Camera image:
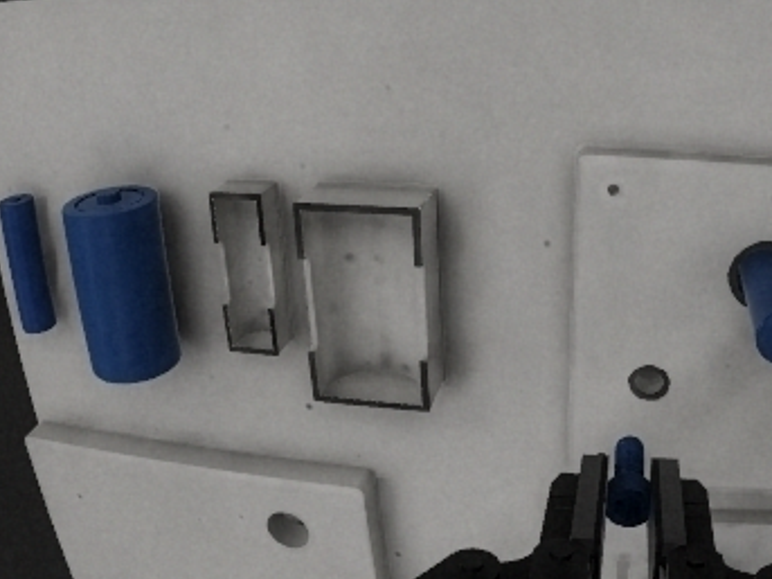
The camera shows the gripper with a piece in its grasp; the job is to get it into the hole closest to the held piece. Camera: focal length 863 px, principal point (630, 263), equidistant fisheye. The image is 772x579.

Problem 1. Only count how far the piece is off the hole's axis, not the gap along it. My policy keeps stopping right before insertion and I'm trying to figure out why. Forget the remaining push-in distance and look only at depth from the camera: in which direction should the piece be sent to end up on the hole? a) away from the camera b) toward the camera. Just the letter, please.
b
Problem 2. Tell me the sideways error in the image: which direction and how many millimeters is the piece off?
Left, 5.1 mm
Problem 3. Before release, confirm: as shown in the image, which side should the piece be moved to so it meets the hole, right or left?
Right
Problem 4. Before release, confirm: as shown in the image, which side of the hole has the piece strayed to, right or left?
Left
